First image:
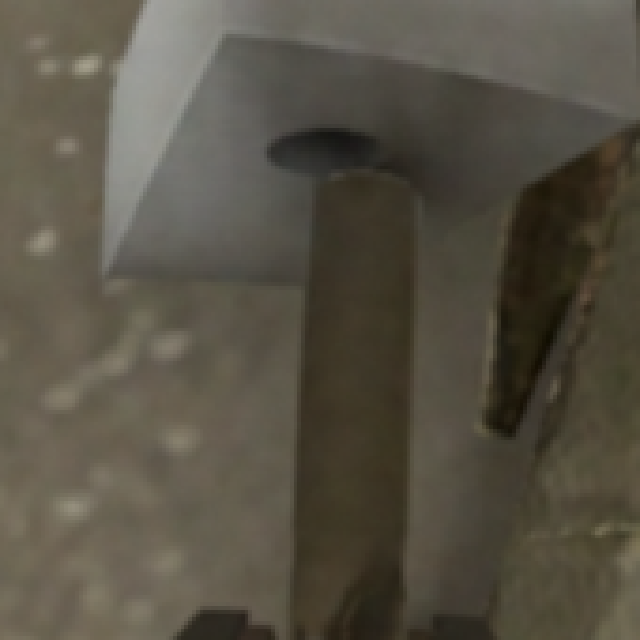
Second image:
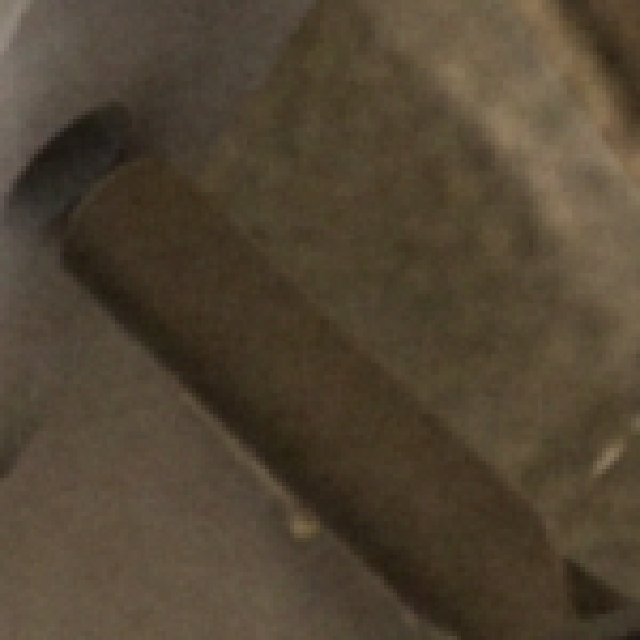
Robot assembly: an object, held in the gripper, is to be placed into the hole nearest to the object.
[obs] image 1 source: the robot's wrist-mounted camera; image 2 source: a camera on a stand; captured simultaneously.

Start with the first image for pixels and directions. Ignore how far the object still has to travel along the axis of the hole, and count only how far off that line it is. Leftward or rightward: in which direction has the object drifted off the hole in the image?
Rightward

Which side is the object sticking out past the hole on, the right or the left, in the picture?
right

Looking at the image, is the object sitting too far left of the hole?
No

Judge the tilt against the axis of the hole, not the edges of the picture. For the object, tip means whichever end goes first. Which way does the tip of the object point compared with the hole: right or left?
Right

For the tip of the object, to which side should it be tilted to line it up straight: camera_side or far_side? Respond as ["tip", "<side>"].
["tip", "camera_side"]

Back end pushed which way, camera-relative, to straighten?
Away from the camera.

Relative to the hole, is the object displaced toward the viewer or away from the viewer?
Away from the viewer
